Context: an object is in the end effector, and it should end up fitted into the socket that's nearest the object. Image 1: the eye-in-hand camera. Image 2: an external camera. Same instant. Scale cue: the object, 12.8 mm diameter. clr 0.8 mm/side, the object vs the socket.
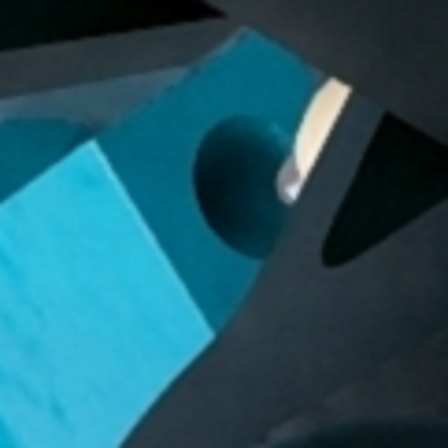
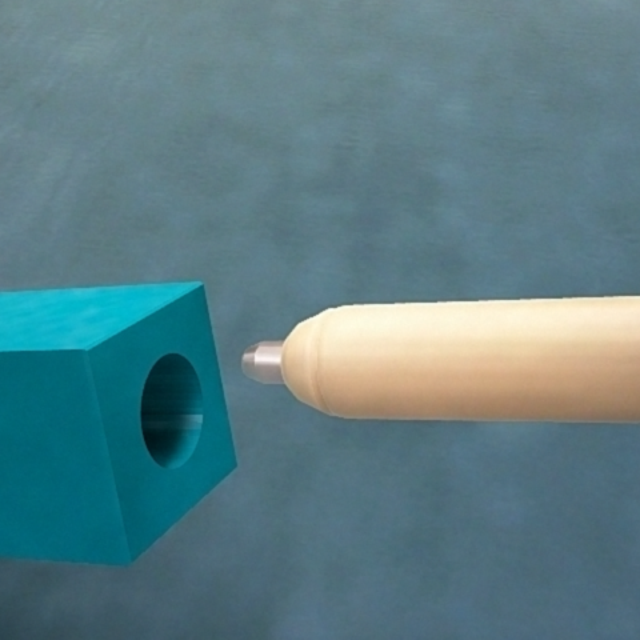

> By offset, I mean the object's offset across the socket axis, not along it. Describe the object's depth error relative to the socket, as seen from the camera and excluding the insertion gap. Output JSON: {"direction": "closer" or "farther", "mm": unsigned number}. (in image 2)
{"direction": "closer", "mm": 3.4}

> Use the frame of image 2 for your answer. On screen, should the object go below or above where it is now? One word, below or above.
below

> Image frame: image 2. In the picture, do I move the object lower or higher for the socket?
Move it lower in the picture.
